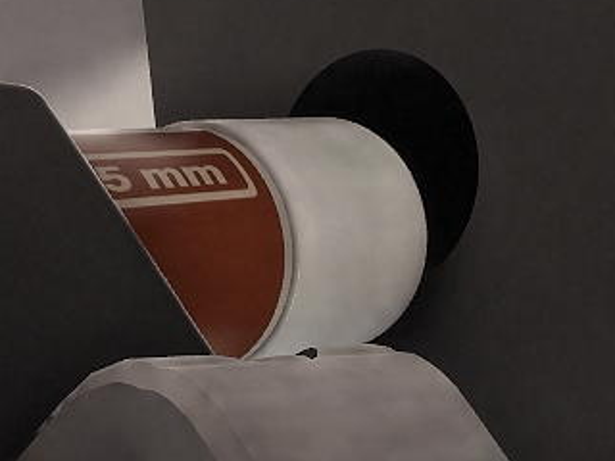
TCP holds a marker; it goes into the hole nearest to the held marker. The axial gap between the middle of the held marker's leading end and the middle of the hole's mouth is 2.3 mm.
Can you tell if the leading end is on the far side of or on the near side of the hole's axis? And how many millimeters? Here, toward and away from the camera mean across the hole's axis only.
2.4 mm to the far side
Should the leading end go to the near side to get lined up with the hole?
Yes
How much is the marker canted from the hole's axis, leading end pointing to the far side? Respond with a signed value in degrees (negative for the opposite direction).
1
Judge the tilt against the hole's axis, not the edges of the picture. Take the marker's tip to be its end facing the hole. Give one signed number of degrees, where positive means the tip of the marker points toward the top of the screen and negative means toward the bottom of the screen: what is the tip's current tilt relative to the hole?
4
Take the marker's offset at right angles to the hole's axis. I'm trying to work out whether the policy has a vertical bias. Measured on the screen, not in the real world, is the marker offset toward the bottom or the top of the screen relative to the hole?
Bottom
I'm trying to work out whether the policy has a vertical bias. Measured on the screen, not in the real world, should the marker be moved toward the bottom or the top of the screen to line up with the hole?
Top
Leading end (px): (329, 232)
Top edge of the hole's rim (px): (376, 48)
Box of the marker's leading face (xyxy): [238, 118, 428, 348]
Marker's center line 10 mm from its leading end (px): (253, 242)
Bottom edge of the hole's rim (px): (370, 291)
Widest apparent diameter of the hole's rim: 243 px
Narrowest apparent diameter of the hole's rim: 201 px
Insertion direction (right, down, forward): [0.58, 0.05, 0.81]
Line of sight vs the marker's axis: 34°
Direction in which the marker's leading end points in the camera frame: [0.56, -0.02, 0.82]
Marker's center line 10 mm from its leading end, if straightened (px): (250, 232)
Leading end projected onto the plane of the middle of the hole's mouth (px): (346, 232)
